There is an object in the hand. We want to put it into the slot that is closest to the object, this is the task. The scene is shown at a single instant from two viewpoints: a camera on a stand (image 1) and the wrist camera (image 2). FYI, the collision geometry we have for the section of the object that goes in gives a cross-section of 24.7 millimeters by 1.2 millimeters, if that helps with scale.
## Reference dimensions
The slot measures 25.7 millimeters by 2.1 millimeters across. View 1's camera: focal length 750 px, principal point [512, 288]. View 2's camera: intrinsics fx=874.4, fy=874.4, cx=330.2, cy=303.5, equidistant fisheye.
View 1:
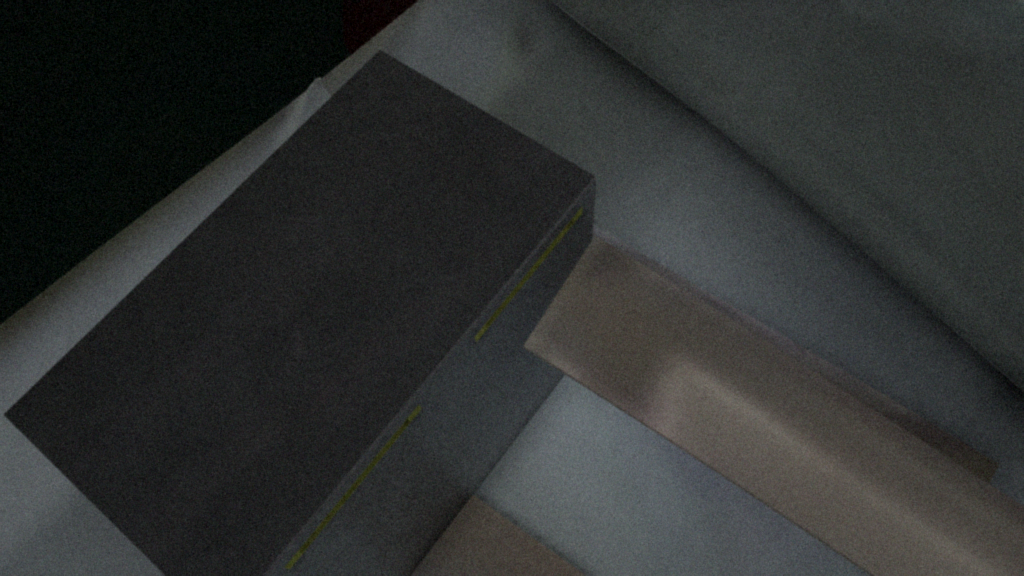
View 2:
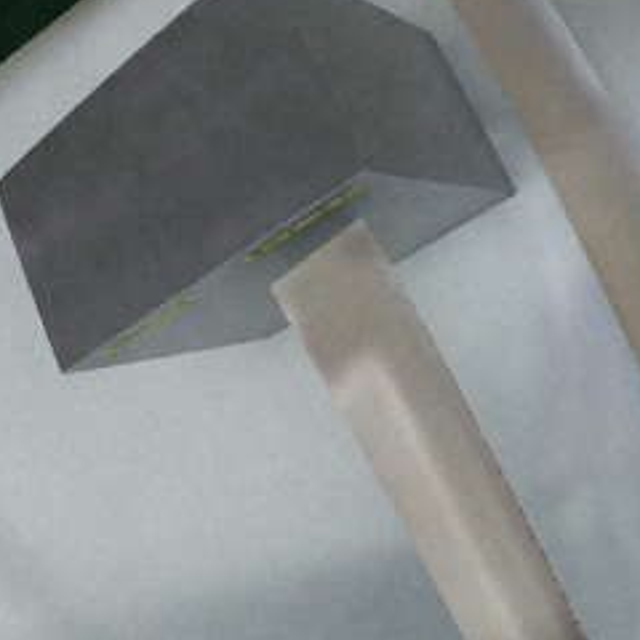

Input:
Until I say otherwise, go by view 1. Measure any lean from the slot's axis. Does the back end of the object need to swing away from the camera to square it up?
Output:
No
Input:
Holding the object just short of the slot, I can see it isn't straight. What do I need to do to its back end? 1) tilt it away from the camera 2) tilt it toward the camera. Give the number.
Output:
2
